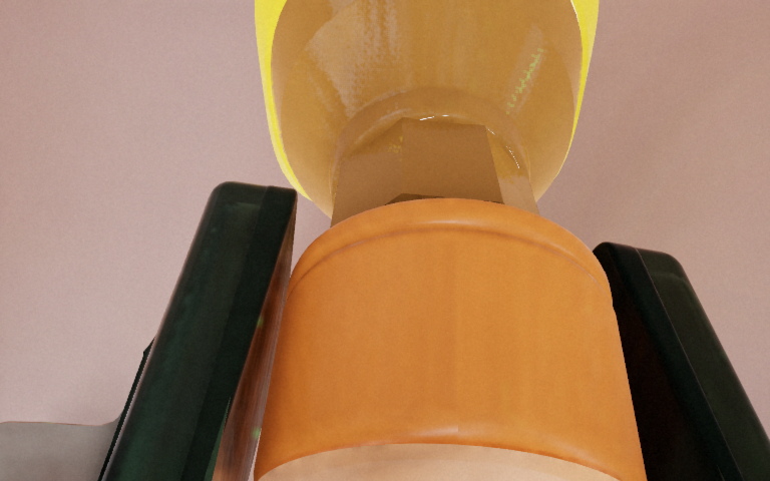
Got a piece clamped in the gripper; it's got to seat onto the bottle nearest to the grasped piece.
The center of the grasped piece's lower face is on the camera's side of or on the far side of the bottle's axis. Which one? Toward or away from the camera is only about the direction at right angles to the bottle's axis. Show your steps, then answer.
Leading end at (444, 300), bottle at (435, 289)
Gap along the axis ≈ 4.5 mm
Pushed straight on, it lands at (442, 271)
Its miss has a component of 17.4 px towards the camera
Scale that way ≈ 6.96 px/mm
Offset = 17.4 / 6.96 = 2.5 mm
Final answer: camera's side
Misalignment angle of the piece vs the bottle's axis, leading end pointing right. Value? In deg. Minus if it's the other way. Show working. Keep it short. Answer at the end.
Leading end at (444, 300)
10 mm back along its center line: (444, 392)
If it were straight, that would be at (450, 378)
The difference has a component of 7.3 px left
At about 11.32 px/mm, that's 7.3 / 11.32 = 0.6 mm
Its back end leans asin(0.6 / 10) = 3° that way, so its leading end points right
Final answer: +3
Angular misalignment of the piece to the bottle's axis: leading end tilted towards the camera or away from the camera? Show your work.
Leading end at (444, 300)
10 mm back along its center line: (444, 392)
If it were straight, that would be at (450, 378)
The difference has a component of 15.1 px away from the camera
At about 7.29 px/mm, that's 15.1 / 7.29 = 2.1 mm
Its back end leans asin(2.1 / 10) = 12° that way, so its leading end points towards the camera
Final answer: towards
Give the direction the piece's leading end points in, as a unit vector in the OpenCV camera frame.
[0.07, -0.76, 0.65]
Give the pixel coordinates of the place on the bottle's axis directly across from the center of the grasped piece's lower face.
(437, 318)
